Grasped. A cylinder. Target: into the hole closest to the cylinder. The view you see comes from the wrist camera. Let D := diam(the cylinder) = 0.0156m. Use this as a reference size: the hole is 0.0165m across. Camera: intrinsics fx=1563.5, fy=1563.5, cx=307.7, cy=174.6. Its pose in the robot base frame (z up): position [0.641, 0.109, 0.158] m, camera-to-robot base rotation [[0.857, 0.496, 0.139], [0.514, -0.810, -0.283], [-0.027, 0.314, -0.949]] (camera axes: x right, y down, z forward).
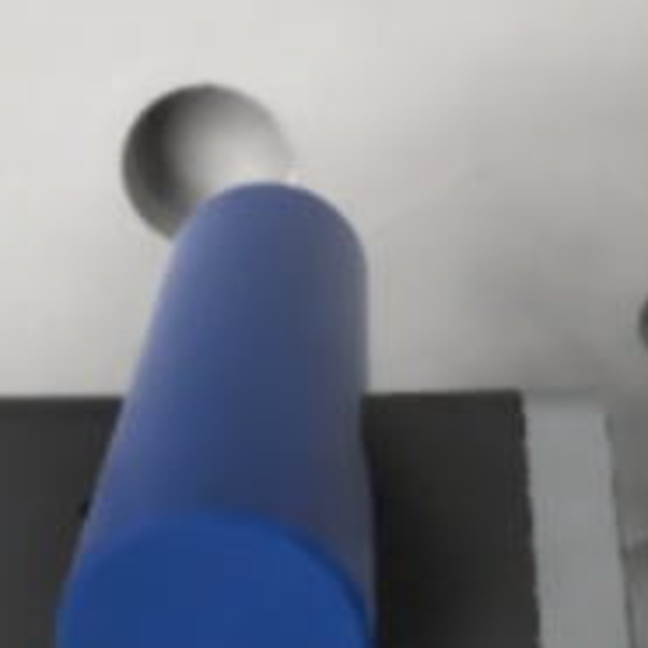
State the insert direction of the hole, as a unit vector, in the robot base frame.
[0.00, 0.00, -1.00]
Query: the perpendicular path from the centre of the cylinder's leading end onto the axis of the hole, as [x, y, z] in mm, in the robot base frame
[-5.7, -4.8, 0.0]
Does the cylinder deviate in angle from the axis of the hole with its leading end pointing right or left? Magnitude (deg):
0°
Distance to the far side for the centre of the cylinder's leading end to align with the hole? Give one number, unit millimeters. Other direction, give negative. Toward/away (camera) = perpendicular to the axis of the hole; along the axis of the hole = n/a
2.7
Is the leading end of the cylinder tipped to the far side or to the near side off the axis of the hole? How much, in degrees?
0°
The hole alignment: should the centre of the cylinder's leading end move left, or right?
left
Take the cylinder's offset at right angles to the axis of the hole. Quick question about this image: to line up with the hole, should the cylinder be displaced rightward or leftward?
It should be displaced leftward.
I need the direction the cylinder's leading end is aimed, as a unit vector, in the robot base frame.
[0.00, 0.00, -1.00]
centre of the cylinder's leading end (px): (268,275)
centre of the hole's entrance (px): (208,169)
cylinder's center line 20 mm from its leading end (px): (251,388)
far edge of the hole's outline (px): (192,247)
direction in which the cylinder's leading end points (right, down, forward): [0.03, -0.31, 0.95]
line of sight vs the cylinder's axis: 22°
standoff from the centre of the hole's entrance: 30.2 mm
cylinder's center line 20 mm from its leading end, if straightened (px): (252,388)
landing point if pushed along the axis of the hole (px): (284,157)
